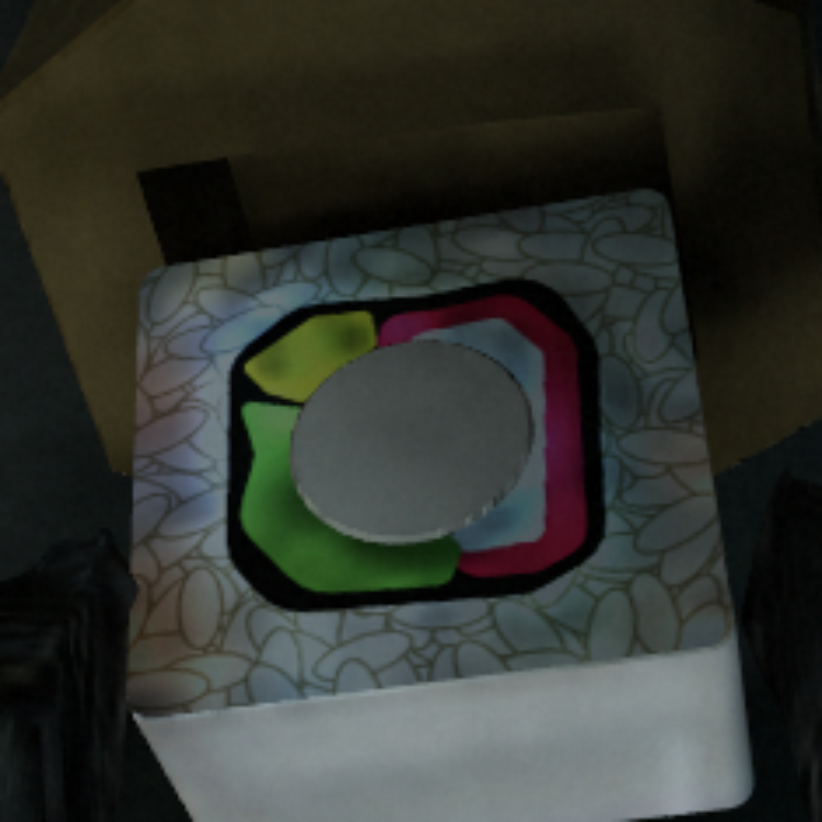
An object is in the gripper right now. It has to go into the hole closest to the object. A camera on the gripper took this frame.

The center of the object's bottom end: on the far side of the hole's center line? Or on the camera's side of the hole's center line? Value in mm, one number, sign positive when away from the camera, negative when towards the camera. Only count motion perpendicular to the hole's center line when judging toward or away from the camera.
+0.1
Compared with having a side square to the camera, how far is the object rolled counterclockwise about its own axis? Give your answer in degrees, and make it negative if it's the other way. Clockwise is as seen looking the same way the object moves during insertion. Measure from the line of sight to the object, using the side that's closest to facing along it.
+7
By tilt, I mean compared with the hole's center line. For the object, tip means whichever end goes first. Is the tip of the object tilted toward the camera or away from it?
toward
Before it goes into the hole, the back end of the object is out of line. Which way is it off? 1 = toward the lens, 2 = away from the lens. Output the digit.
2
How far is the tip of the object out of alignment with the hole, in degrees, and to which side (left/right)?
10 degrees, left
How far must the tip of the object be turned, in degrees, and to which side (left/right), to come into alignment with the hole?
10 degrees, right
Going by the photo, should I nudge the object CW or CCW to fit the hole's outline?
Nudge it 2° CCW.
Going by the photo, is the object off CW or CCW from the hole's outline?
It's off 2° CW.
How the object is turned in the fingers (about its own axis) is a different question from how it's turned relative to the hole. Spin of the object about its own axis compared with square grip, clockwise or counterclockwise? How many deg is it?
11 deg counterclockwise
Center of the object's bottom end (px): (424, 322)
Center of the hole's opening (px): (420, 267)
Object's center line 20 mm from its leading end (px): (439, 551)
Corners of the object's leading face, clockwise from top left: (139, 269), (666, 184), (690, 372), (213, 443)
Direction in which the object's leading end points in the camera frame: [-0.02, -0.81, 0.59]
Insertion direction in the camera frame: [0.14, -0.65, 0.75]
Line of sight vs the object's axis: 51 deg
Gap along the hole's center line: 6.4 mm
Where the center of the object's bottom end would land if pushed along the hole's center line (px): (432, 271)
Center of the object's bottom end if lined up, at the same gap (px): (411, 319)
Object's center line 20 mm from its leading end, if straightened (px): (394, 504)
